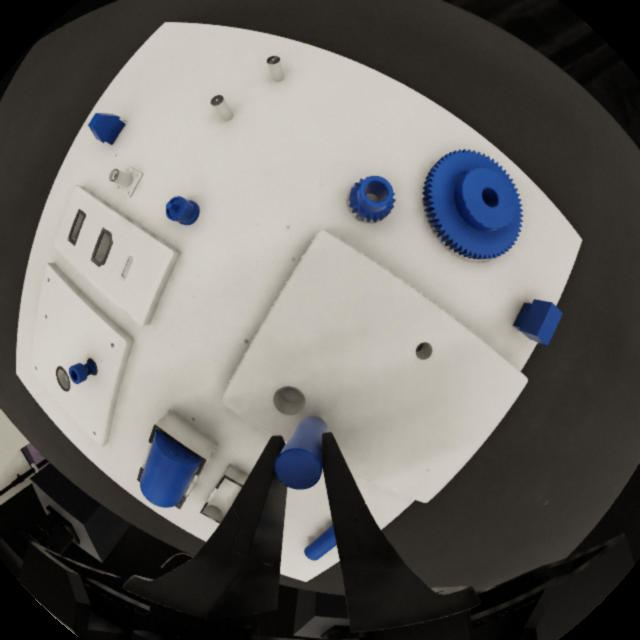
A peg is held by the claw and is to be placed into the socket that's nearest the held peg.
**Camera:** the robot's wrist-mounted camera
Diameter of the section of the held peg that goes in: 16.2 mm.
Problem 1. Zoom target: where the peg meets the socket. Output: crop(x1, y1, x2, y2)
crop(190, 360, 380, 550)
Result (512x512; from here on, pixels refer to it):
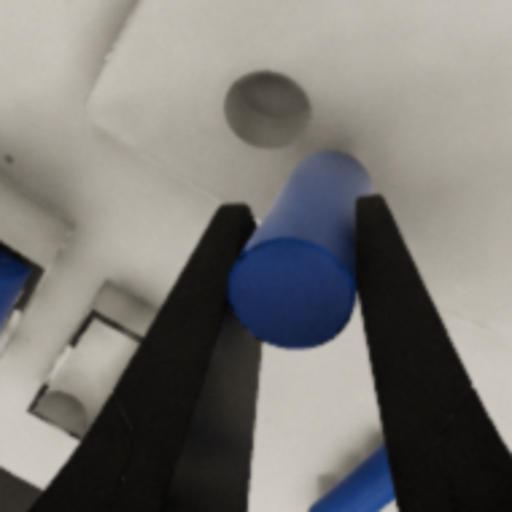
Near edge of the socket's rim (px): (274, 72)
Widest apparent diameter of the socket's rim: 88 px
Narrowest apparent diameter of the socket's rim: 75 px
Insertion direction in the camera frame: [0.04, -0.16, 0.99]
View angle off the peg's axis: 17°
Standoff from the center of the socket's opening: 6.9 mm
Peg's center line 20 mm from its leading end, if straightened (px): (323, 252)
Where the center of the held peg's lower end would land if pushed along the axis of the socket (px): (332, 171)

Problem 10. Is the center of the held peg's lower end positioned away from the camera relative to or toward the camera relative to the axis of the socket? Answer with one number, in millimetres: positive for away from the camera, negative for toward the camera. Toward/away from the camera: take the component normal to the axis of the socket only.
10.3

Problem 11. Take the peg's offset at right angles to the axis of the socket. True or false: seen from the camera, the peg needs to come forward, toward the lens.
True

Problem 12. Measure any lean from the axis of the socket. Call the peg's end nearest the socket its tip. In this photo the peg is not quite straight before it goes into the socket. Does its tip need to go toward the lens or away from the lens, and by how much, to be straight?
Toward the lens, 15°

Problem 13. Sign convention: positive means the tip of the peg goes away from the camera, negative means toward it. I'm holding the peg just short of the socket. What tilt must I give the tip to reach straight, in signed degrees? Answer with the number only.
-15

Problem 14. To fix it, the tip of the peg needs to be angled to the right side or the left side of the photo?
It needs to be angled to the left side.
